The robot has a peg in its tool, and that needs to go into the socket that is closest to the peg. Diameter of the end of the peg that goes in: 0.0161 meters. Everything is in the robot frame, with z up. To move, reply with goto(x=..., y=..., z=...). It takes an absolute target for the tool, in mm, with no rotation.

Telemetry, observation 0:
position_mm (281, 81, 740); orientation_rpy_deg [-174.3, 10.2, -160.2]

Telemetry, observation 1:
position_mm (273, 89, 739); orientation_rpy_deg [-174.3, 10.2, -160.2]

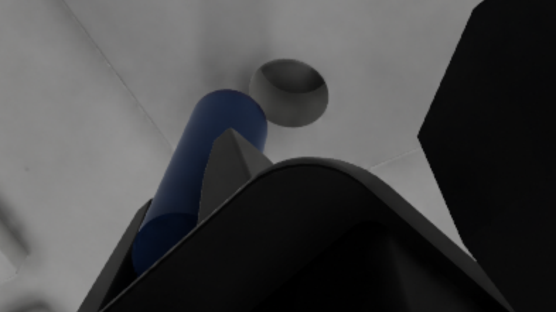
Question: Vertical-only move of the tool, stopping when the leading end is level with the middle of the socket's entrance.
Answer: goto(x=273, y=89, z=728)
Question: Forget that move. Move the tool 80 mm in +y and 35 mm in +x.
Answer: goto(x=308, y=169, z=739)
